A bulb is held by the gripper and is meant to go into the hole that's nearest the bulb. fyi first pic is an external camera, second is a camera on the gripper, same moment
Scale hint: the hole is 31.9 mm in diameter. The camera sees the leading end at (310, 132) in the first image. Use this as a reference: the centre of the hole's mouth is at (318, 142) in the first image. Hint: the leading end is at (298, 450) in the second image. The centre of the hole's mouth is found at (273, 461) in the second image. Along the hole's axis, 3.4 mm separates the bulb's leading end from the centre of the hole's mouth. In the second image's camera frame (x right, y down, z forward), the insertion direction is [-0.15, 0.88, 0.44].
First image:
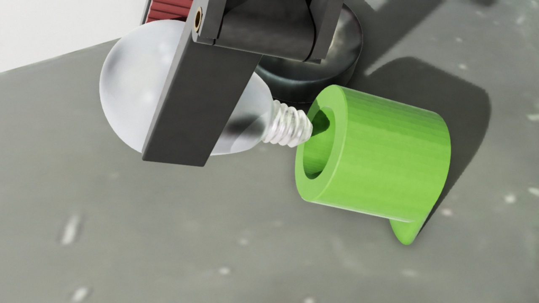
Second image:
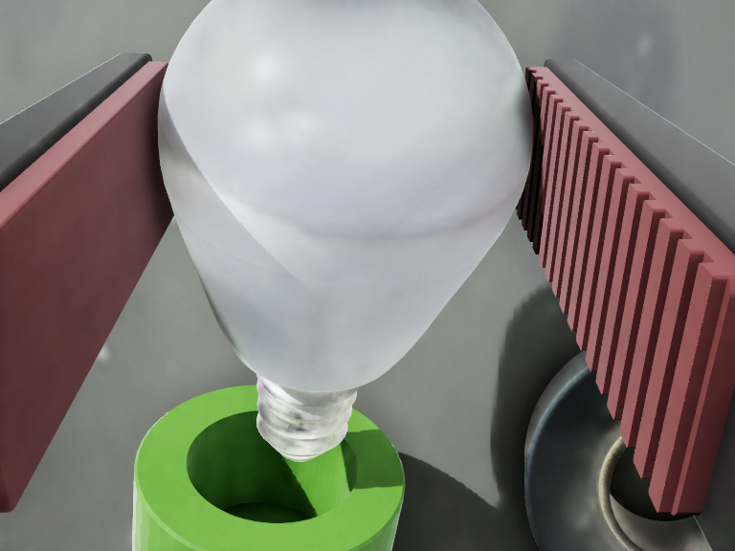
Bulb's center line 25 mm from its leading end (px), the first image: (256, 116)
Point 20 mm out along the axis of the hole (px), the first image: (273, 131)
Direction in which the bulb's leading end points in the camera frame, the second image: [-0.15, 0.85, 0.50]
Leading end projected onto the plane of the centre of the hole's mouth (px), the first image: (317, 134)

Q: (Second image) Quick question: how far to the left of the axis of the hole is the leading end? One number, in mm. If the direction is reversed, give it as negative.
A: -4.3

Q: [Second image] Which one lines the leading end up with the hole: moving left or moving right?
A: Left
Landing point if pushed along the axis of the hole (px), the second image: (296, 464)
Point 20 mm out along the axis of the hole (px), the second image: (284, 372)
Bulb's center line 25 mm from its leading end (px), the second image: (314, 341)

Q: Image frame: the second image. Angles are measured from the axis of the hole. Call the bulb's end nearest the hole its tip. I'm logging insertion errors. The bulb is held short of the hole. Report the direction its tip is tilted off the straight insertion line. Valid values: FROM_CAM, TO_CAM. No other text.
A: FROM_CAM

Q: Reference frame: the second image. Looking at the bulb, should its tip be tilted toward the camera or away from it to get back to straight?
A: toward

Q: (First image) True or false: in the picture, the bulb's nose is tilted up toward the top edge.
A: False
